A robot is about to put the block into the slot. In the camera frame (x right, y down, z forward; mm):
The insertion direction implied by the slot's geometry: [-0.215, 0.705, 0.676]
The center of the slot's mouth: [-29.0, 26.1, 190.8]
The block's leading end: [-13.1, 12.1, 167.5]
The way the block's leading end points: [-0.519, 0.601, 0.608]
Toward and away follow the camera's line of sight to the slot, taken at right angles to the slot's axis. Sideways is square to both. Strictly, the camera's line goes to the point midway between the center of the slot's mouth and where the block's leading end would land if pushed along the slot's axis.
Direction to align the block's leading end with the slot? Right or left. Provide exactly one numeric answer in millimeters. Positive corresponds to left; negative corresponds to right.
10.4
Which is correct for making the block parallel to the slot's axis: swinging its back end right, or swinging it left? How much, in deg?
left, 18.9°
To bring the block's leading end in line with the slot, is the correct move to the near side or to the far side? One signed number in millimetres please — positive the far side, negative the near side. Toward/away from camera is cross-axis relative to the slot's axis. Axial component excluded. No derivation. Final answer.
6.3
